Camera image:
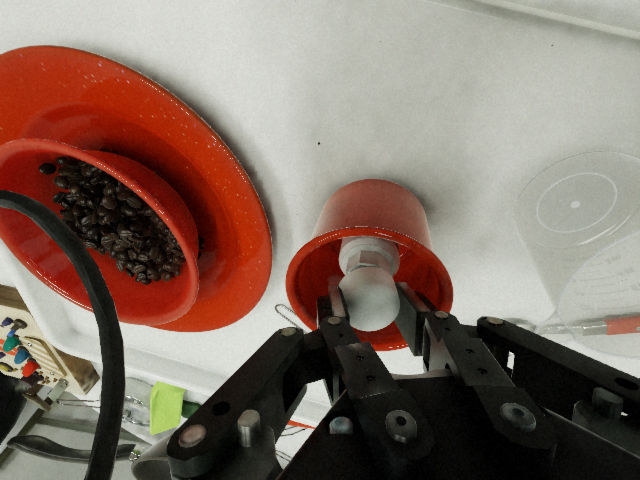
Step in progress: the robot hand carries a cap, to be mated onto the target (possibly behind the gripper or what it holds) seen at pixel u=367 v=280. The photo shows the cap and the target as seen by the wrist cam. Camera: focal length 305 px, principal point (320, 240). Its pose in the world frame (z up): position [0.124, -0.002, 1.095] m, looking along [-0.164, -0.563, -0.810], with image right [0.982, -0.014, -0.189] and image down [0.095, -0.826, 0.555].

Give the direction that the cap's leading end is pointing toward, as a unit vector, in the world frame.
[-0.25, -0.11, -0.96]

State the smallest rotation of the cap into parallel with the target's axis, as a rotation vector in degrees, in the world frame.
[7, -14, 0]

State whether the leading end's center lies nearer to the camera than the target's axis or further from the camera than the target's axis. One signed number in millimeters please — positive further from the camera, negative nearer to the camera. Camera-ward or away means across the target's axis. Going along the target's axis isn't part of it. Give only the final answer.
-2

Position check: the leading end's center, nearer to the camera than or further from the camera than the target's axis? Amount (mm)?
Nearer, 2 mm

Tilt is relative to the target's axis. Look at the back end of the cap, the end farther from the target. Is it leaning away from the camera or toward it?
Toward it

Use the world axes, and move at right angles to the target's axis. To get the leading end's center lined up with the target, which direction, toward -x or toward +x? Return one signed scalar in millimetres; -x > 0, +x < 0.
0

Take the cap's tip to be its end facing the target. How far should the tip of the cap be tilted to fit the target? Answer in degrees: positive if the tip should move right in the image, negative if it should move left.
+14°

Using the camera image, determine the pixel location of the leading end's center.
(366, 291)

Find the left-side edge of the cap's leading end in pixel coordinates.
(336, 292)

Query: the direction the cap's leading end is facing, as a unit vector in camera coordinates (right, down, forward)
[-0.06, -0.46, 0.88]

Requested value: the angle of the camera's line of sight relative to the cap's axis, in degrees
39°

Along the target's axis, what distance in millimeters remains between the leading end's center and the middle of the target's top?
11 mm

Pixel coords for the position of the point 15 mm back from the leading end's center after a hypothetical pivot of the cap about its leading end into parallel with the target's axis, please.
(364, 312)

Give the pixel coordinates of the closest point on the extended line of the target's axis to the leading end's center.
(366, 293)

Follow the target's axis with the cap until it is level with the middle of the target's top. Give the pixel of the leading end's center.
(367, 278)
